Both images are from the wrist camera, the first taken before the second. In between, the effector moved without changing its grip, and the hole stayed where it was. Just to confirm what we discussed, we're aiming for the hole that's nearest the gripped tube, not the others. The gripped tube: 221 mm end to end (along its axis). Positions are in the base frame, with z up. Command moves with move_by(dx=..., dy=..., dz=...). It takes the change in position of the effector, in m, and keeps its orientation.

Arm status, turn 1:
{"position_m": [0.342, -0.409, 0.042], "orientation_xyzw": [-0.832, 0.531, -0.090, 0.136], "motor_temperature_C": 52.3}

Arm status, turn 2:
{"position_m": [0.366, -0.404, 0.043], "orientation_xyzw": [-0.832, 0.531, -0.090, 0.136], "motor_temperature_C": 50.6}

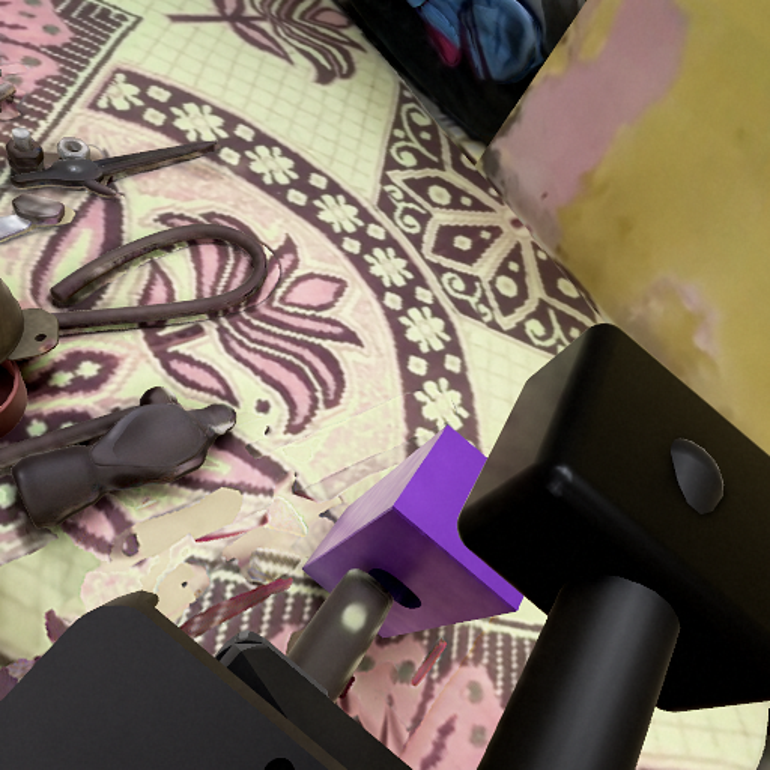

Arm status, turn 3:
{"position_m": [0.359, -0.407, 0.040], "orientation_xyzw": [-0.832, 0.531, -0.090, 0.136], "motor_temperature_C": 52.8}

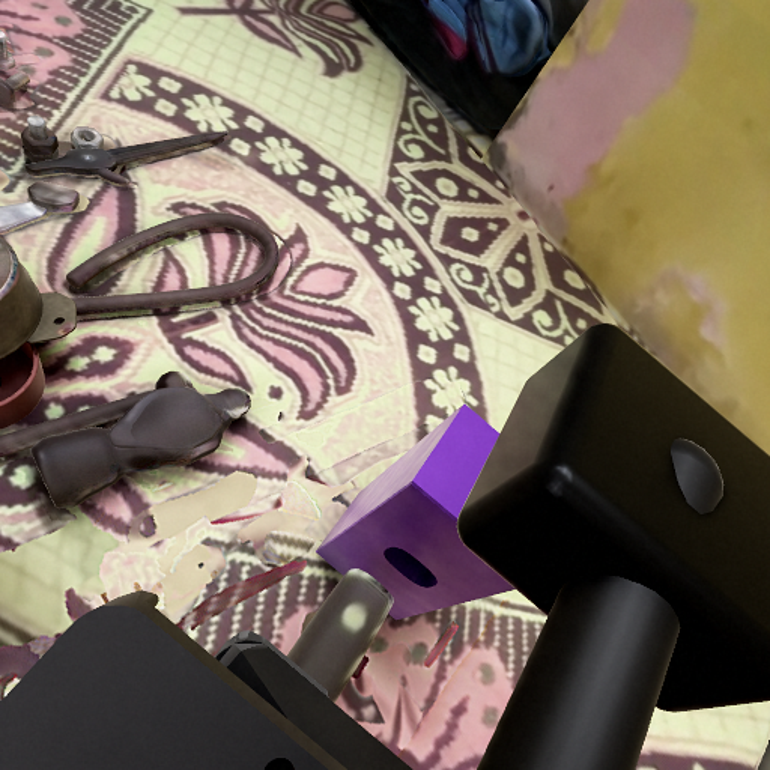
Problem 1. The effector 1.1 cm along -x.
move_by(dx=-0.011, dy=0.000, dz=0.000)
